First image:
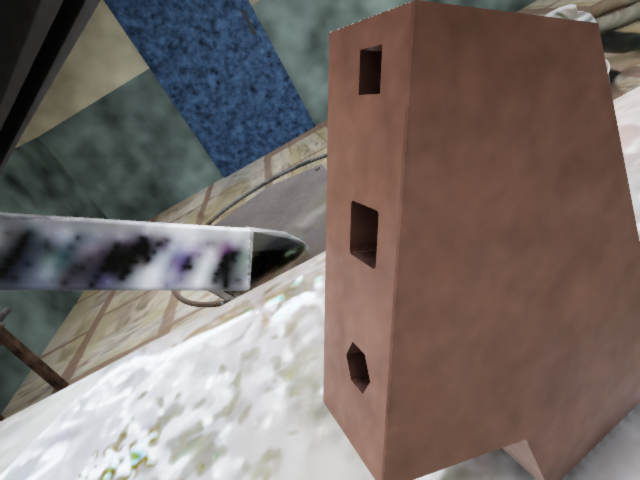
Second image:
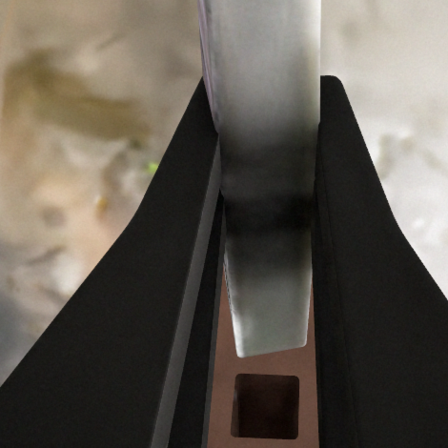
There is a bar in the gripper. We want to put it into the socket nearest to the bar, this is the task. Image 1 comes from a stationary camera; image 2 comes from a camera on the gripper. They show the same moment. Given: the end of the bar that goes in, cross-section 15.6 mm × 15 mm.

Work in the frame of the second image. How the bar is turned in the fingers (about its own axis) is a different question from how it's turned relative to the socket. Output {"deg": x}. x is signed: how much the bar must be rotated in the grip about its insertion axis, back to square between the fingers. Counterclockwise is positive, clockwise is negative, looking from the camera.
{"deg": -11.9}
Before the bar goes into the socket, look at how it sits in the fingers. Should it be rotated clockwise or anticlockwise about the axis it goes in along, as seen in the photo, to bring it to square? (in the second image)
It should be rotated clockwise.
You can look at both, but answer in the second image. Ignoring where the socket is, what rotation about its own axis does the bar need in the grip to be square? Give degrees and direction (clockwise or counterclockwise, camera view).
11.9° clockwise
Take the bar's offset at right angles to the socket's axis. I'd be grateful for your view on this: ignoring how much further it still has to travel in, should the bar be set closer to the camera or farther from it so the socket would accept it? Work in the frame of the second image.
closer
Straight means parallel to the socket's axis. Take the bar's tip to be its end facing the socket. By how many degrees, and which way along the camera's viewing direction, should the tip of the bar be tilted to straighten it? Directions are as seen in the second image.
8.5° toward the camera
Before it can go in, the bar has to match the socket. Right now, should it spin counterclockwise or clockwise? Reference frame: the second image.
clockwise
